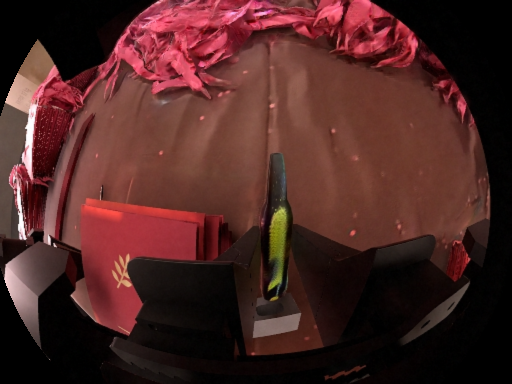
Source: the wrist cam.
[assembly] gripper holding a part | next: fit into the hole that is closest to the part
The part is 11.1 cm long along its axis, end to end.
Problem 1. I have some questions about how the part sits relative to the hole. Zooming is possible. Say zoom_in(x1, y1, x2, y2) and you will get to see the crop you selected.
zoom_in(210, 210, 340, 340)
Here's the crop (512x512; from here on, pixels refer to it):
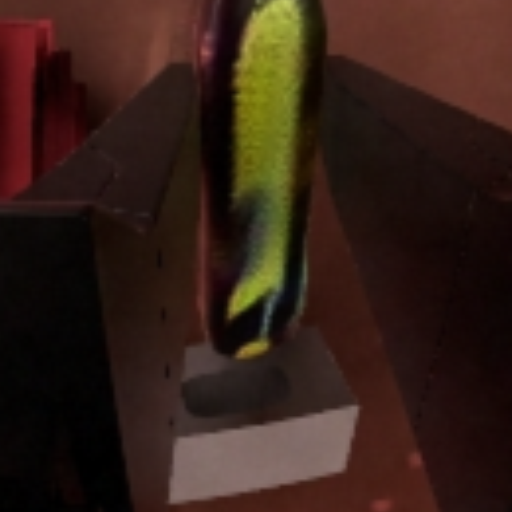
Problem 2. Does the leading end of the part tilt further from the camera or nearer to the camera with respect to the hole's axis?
Further
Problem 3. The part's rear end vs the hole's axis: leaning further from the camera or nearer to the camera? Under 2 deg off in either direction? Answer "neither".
Nearer
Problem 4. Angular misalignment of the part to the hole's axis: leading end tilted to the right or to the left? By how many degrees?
0.3 deg right
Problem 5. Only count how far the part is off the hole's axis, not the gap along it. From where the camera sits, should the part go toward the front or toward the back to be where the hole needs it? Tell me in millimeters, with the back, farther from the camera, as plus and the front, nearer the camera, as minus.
-11.3 mm
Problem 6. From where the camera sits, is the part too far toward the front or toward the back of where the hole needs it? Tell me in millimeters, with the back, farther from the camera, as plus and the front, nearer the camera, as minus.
+11.3 mm
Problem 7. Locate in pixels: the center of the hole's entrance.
[236, 390]
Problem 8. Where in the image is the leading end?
[249, 348]
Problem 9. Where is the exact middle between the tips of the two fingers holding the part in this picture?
[242, 92]
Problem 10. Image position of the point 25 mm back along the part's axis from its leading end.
[253, 272]
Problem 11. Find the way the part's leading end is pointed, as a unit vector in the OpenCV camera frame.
[0.03, 0.92, 0.38]
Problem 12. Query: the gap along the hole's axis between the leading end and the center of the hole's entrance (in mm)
1.0
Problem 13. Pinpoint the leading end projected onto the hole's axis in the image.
[236, 387]
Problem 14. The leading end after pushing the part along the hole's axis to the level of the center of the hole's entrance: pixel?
[249, 351]
